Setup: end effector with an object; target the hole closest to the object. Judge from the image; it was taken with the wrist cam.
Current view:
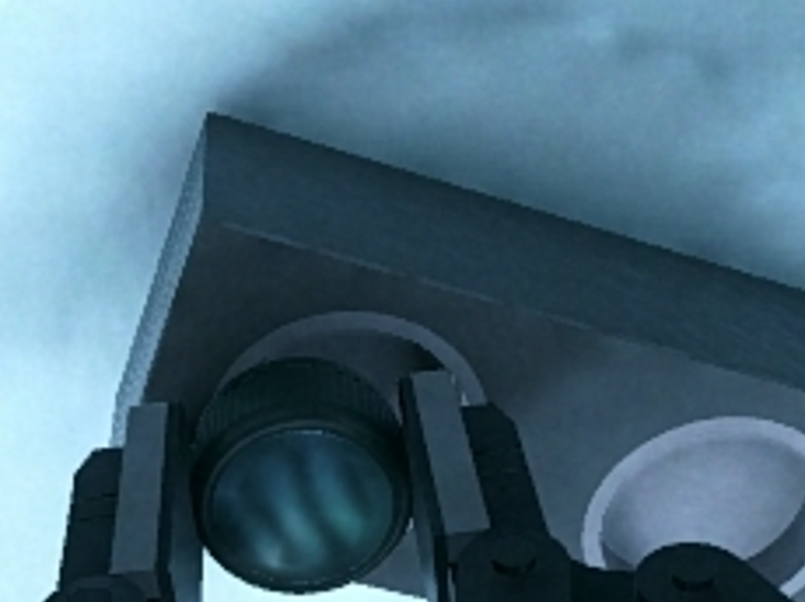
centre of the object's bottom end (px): (299, 447)
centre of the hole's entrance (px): (348, 433)
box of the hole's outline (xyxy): [226, 328, 469, 529]
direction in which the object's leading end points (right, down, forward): [-0.08, -0.48, 0.88]
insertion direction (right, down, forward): [-0.06, -0.55, 0.83]
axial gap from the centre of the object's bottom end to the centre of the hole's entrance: 5 mm
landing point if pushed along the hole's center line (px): (298, 425)

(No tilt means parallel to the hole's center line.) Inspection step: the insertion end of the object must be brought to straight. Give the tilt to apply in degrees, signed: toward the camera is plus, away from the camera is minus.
5°

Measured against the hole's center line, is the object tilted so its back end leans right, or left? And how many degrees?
1° right

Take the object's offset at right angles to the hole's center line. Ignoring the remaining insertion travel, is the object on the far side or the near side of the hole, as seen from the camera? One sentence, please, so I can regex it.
It is on the near side.
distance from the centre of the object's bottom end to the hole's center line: 7 mm
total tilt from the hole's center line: 5°
